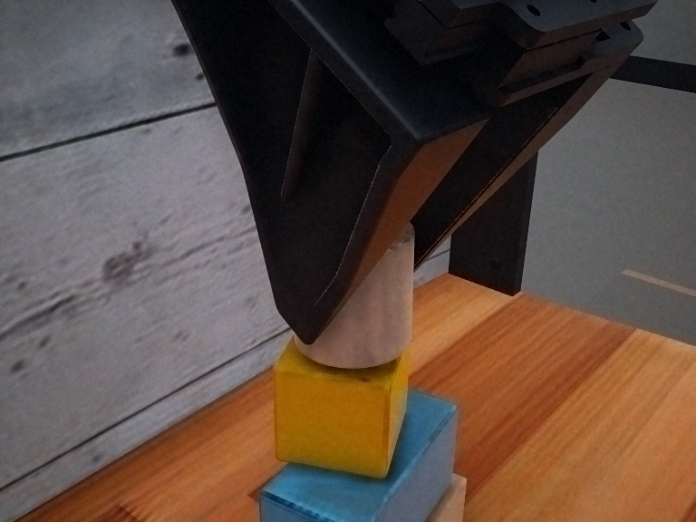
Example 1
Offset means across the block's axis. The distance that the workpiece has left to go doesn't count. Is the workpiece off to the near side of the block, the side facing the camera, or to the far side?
near
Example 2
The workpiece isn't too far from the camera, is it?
No, it isn't.
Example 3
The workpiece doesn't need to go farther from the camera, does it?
Yes, it does.
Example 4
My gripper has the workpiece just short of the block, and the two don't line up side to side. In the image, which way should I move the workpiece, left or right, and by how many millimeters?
Left, 2.0 mm
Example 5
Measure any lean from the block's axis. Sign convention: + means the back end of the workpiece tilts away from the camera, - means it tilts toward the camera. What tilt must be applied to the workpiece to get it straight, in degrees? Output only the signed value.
-2
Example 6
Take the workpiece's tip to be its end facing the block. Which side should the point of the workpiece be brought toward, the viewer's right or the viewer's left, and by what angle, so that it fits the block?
The viewer's left, 2°
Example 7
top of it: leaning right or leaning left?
left
